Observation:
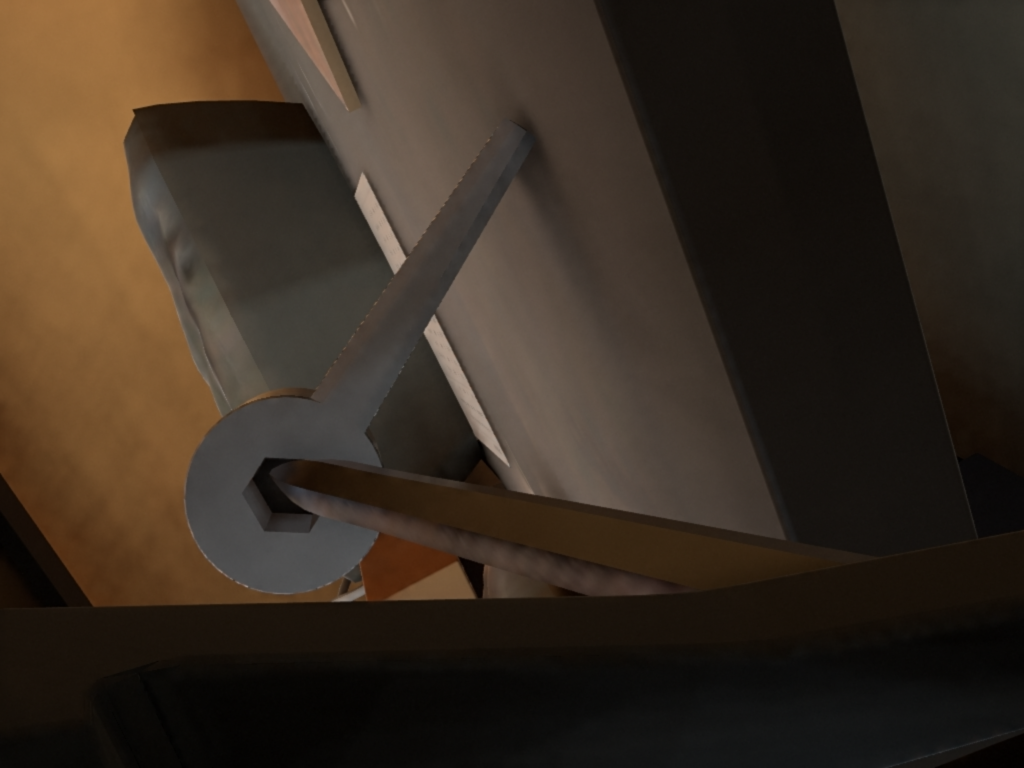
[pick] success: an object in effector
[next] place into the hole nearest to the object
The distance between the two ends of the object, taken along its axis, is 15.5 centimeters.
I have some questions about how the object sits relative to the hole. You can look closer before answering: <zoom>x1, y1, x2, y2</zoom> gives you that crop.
<zoom>130, 340, 390, 600</zoom>
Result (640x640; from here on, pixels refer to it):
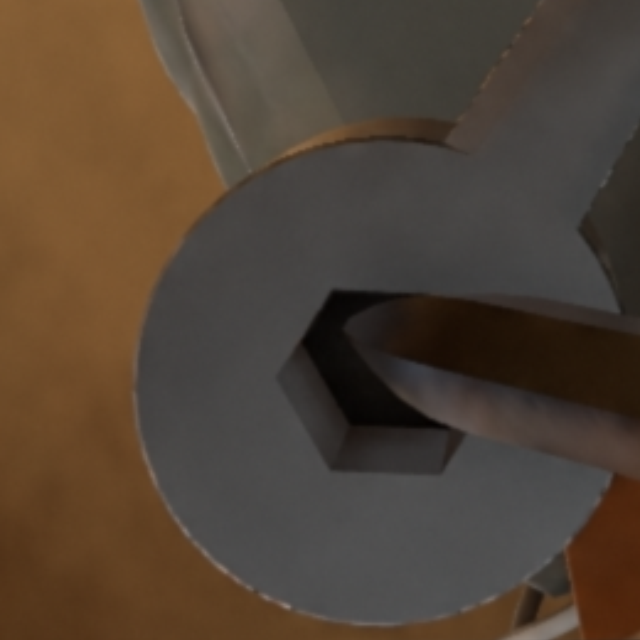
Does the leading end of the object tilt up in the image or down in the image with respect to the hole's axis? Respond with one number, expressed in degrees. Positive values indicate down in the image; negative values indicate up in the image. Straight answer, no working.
1
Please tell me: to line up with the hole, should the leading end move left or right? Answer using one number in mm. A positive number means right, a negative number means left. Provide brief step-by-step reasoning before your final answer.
Leading end at [354, 329], hole at [386, 382]
Gap along the axis ≈ 12.2 mm
Pushed straight in, it lands at [366, 307]
Its miss has a component of 19.2 px left
Scale that way ≈ 15.01 px/mm
Offset = 19.2 / 15.01 = 1.3 mm
Answer: 1.3
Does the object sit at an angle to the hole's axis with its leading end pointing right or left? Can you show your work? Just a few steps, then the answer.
Leading end at [354, 329]
30 mm back along its center line: [550, 375]
If it were straight, that would be at [318, 397]
The difference has a component of 230.3 px right
At about 19.06 px/mm, that's 230.3 / 19.06 = 12.1 mm
Its back end leans asin(12.1 / 30) = 24° that way, so its leading end points left
Answer: Left
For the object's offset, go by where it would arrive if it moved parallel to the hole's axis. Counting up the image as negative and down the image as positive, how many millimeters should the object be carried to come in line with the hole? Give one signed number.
+5.2 mm
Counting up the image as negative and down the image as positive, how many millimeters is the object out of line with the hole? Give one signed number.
-5.2 mm
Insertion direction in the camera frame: [-0.15, -0.04, 0.99]
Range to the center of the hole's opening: 19.0 cm
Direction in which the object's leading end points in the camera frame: [-0.53, -0.01, 0.84]
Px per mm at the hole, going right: 15.0
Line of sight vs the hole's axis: 8°
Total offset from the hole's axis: 5.3 mm
